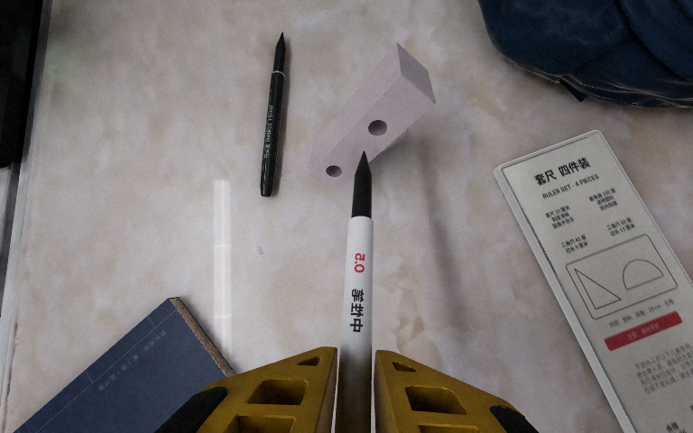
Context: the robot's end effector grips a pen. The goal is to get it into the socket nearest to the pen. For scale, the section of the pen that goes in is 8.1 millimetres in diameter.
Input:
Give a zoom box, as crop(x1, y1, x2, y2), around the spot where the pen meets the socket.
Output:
crop(330, 90, 440, 200)
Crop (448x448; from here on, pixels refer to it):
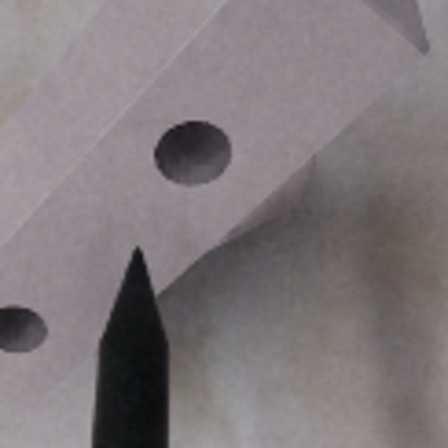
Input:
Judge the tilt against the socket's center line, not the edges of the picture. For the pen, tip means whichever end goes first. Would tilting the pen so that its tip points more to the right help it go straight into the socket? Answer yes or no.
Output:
no
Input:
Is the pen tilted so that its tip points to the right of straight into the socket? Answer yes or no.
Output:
yes
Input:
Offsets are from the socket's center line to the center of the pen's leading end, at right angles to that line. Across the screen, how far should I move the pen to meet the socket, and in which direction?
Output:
6.6 mm to the right
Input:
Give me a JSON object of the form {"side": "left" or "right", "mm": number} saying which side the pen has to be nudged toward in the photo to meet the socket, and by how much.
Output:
{"side": "right", "mm": 6.6}
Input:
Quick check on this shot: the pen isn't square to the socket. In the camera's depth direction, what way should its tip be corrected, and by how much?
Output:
Away from the camera, 4.0°
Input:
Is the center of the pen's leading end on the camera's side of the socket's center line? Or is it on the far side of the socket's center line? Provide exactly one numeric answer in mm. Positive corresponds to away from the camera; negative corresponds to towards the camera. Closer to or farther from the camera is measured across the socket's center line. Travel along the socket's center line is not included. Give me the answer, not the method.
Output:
6.8
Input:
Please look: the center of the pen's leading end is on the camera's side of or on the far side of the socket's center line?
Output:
far side
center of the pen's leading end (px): (138, 246)
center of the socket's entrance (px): (193, 154)
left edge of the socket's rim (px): (154, 156)
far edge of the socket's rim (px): (192, 186)
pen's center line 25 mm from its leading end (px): (131, 418)
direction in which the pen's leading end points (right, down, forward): [0.06, -0.85, 0.53]
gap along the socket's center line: 7.8 mm
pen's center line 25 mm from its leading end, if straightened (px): (137, 407)
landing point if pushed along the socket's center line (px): (138, 203)
